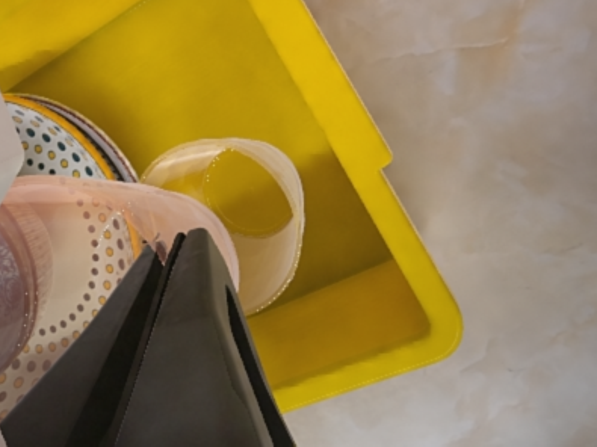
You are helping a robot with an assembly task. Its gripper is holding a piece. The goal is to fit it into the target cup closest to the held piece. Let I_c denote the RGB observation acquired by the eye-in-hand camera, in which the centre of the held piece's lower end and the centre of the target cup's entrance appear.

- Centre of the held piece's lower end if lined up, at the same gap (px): [181, 257]
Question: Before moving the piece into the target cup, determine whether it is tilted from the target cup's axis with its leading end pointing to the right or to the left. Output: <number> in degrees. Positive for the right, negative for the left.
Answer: -1
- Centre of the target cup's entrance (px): [210, 230]
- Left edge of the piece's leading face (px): [95, 259]
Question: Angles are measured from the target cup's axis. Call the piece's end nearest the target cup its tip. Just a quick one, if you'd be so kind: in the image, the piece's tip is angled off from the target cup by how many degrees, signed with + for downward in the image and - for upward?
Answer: +8°
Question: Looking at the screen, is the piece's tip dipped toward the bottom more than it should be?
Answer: Yes
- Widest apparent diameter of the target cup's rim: 176 px
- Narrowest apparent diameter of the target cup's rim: 157 px
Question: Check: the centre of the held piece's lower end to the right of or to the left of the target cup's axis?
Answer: Left
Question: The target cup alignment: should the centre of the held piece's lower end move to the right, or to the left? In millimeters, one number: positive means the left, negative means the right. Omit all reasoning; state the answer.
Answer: -7
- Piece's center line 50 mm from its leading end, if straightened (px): [105, 324]
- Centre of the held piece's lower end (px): [164, 268]
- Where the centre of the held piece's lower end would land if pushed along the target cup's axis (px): [195, 239]
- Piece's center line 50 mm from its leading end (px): [108, 303]
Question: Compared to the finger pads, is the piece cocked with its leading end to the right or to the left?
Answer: Right
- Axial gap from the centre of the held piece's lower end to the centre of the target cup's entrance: 39 mm
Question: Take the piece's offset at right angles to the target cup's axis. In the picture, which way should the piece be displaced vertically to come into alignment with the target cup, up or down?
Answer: Up
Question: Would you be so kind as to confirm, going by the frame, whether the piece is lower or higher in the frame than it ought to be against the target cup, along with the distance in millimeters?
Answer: Lower, 5 mm
